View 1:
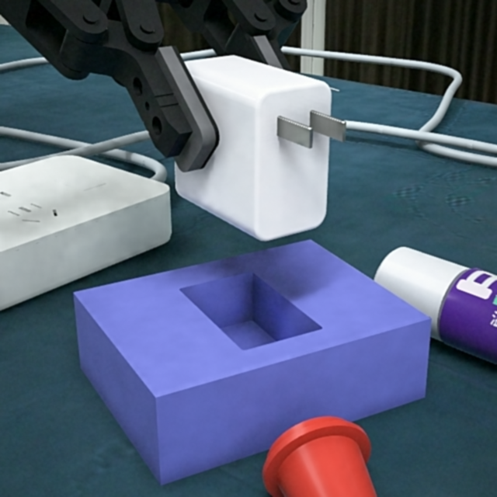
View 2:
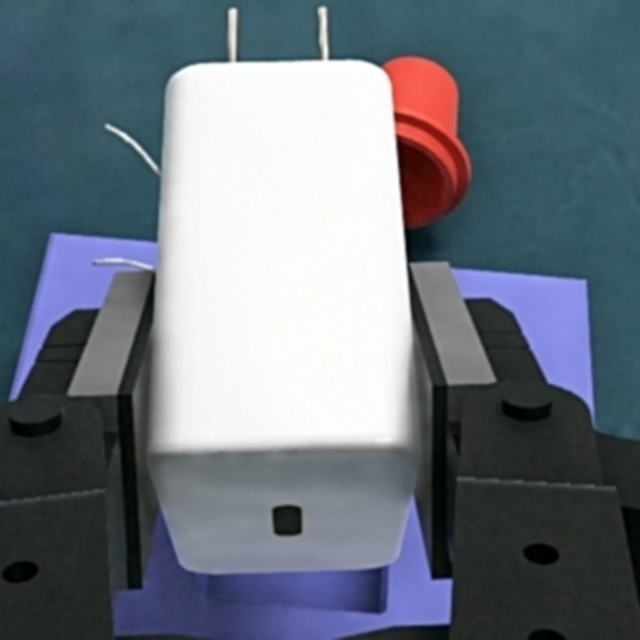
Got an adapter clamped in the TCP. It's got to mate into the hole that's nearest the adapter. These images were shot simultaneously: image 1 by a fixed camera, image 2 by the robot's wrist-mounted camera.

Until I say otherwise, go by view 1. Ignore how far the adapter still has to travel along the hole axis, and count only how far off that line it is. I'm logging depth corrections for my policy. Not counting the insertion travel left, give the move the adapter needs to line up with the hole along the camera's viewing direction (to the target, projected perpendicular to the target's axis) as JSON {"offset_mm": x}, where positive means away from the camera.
{"offset_mm": -5.2}
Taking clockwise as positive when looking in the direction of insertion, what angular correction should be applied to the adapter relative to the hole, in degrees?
7°
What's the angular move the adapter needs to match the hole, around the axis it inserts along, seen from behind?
7 degrees clockwise
